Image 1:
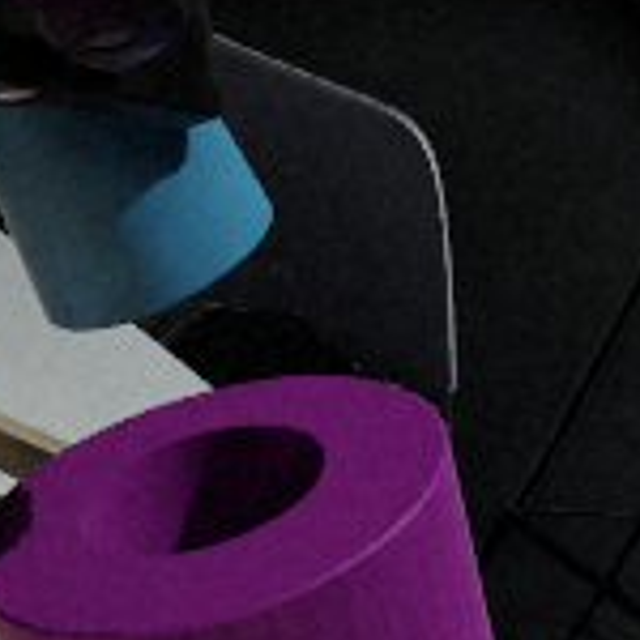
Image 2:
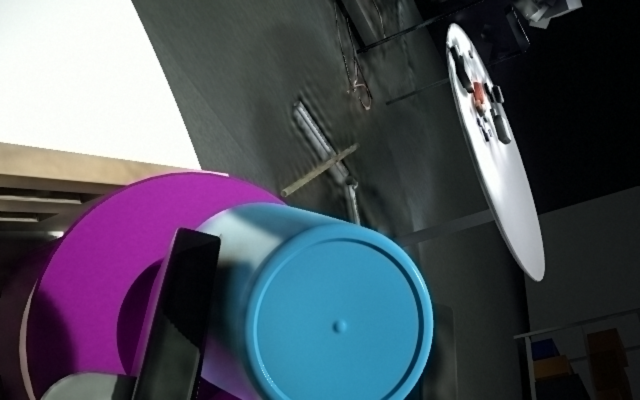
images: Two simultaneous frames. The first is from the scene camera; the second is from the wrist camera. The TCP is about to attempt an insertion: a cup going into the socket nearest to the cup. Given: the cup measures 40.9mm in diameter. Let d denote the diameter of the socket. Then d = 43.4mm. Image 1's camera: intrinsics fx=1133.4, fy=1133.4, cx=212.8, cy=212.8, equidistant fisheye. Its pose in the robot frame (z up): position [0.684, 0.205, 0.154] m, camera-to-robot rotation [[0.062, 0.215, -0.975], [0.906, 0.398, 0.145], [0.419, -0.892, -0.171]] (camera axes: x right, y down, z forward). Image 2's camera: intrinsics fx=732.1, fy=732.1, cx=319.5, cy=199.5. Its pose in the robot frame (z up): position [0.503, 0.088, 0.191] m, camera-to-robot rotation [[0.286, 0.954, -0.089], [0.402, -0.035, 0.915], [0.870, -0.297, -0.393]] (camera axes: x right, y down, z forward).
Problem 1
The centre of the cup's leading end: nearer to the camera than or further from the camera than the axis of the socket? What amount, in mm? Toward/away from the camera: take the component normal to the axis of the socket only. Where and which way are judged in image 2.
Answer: 4 mm further
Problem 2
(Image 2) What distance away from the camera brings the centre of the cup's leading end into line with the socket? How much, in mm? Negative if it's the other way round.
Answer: -4
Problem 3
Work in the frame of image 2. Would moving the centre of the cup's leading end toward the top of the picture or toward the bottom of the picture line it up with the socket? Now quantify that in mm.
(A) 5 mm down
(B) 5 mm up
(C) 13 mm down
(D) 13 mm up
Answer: A
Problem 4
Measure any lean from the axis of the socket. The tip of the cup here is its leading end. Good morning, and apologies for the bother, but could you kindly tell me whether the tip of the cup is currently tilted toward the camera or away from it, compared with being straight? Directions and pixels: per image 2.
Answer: Away
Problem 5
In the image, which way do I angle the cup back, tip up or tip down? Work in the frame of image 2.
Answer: Tip down
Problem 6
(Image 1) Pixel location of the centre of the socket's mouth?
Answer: (200, 485)
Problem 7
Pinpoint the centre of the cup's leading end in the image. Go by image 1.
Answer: (157, 259)
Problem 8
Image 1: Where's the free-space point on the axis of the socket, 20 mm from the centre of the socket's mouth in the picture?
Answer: (166, 381)
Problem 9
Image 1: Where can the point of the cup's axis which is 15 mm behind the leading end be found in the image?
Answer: (117, 181)
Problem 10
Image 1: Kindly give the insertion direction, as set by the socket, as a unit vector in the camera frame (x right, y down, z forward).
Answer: [0.28, 0.93, 0.22]
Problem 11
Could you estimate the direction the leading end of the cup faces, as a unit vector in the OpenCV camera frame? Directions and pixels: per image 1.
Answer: [0.41, 0.85, 0.34]
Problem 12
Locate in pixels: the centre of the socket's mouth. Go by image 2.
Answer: (202, 330)
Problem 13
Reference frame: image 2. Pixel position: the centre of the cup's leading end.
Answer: (261, 297)
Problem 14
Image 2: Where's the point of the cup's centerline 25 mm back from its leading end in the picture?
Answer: (291, 308)
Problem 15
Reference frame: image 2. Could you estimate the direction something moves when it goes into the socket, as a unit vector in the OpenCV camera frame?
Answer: [-0.40, 0.20, 0.90]
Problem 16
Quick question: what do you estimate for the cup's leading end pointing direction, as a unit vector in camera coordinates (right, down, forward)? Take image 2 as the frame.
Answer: [-0.29, 0.05, 0.96]
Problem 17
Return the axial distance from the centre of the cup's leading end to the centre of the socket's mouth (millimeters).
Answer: 39
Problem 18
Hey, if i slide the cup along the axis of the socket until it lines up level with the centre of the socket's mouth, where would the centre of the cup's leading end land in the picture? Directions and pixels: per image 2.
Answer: (213, 310)
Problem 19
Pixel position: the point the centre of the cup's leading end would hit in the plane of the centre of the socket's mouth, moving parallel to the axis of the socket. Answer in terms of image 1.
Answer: (223, 467)
